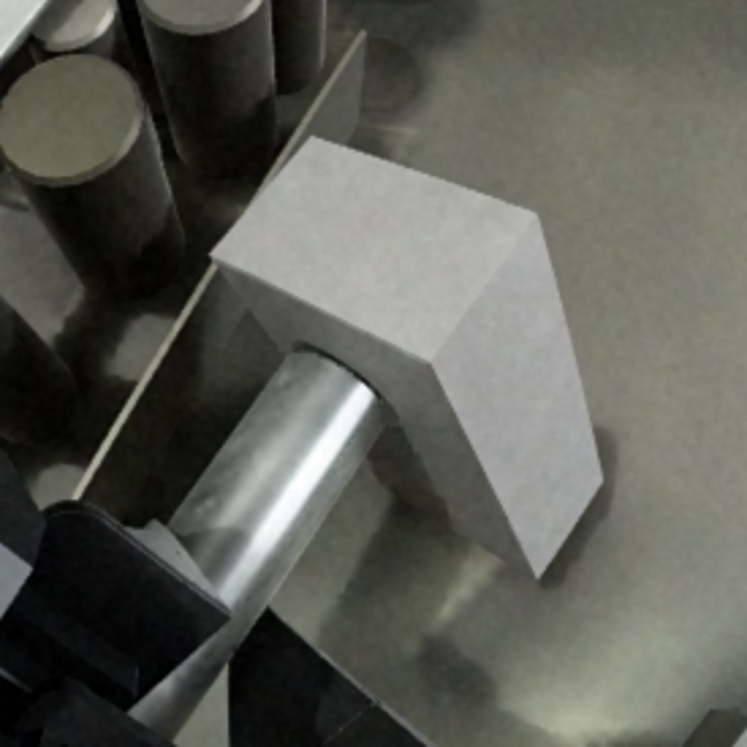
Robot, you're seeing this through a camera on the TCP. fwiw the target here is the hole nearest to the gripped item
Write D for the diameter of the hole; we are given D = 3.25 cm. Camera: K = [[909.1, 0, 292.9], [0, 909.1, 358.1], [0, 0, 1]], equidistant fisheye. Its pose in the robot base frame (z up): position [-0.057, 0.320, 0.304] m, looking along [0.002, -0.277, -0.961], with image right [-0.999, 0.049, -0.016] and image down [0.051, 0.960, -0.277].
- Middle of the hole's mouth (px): (345, 383)
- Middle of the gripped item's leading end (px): (338, 387)
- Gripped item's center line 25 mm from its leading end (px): (280, 472)
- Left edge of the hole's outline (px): (291, 342)
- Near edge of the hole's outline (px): (355, 371)
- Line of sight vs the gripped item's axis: 69.1°
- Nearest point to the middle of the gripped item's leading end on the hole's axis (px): (339, 391)
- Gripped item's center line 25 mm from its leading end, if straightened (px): (273, 471)
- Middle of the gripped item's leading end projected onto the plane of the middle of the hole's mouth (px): (344, 379)
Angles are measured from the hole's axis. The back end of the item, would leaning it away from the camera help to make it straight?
Yes
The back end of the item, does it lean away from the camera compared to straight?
No
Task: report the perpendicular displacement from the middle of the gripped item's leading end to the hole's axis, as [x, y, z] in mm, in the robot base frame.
[-0.2, 0.2, -3.5]
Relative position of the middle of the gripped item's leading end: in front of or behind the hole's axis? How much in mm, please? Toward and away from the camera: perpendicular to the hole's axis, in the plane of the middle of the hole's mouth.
Hard to tell from this view: somewhere between 11.0 mm in front and 2.0 mm behind. A closer look or another angle would help.
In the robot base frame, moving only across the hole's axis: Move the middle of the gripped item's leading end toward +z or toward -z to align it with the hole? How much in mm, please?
Can't tell exactly from this view: probably between 10.0 mm -z and 2.0 mm +z. I'd look again from closer, or from another side.
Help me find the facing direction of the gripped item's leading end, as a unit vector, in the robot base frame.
[-0.58, -0.80, -0.14]
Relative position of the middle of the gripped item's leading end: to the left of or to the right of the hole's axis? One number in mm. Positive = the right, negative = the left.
-0.7
